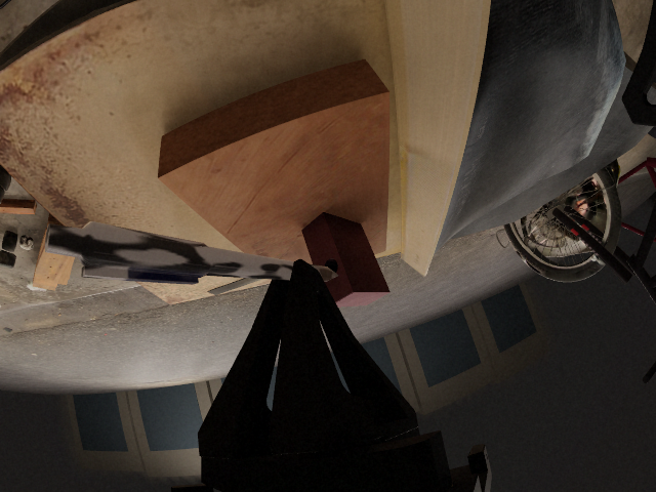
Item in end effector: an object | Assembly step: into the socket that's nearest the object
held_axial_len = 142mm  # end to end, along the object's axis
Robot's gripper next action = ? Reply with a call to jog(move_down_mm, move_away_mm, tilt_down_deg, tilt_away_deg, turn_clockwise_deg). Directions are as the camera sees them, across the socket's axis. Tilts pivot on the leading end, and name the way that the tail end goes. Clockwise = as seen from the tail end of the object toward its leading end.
jog(-4.2, 7.8, 1, 15, 0)

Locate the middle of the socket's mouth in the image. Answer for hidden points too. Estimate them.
(331, 267)

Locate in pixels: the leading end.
(337, 275)

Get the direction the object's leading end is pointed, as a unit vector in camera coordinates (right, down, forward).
[0.43, 0.13, 0.89]

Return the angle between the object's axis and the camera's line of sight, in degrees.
24°

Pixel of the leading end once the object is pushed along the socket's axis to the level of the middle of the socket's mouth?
(340, 275)

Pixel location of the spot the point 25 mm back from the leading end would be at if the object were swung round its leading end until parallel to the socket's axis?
(306, 272)
